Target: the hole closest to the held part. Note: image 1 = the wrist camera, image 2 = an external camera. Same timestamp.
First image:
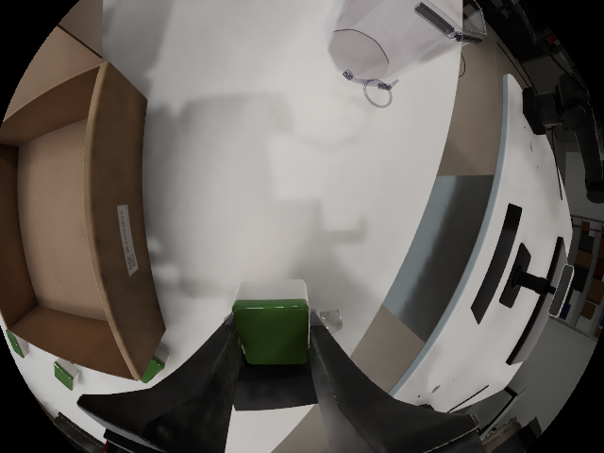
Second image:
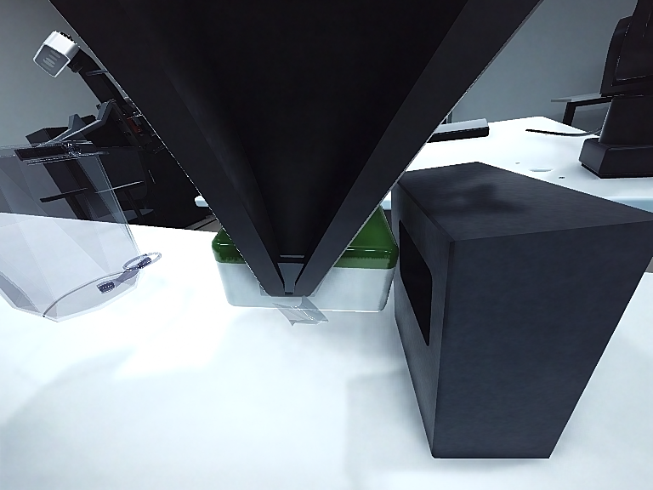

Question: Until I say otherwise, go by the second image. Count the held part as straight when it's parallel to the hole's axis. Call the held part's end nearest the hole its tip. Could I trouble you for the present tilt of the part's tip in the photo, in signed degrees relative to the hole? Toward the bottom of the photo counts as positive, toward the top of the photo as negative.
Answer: +8°
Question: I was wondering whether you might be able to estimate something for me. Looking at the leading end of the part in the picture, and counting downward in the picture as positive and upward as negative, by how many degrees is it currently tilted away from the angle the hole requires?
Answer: +8°
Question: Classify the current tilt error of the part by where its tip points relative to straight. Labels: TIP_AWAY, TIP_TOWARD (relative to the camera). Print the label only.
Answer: TIP_AWAY
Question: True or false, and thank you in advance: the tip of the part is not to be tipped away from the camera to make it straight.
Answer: True
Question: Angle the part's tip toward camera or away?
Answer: toward
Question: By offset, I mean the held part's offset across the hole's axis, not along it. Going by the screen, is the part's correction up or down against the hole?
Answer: The correction is down on the screen.
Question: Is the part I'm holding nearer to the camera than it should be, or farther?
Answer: It's farther than it should be.
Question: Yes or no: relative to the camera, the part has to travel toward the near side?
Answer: Yes
